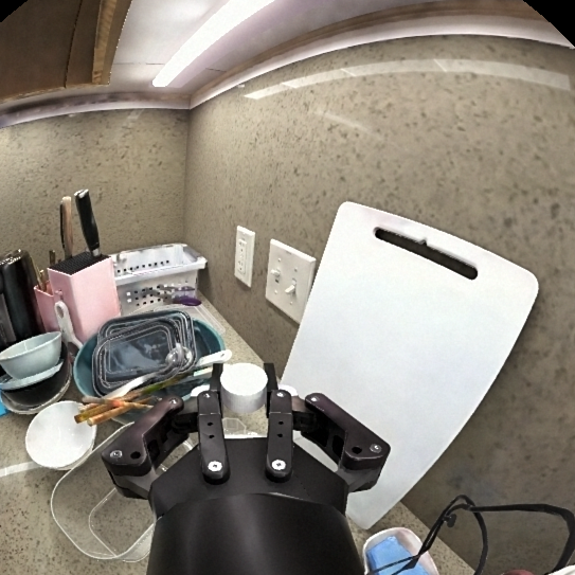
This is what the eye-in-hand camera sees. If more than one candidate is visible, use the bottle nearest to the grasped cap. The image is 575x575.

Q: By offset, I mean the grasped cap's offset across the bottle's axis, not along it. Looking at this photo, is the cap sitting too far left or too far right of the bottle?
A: It's sitting too far right.
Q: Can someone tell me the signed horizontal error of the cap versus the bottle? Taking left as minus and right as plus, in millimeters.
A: +9.2 mm
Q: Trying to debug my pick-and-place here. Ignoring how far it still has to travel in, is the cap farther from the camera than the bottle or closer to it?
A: Farther
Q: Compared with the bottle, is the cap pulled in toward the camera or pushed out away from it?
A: Pushed out
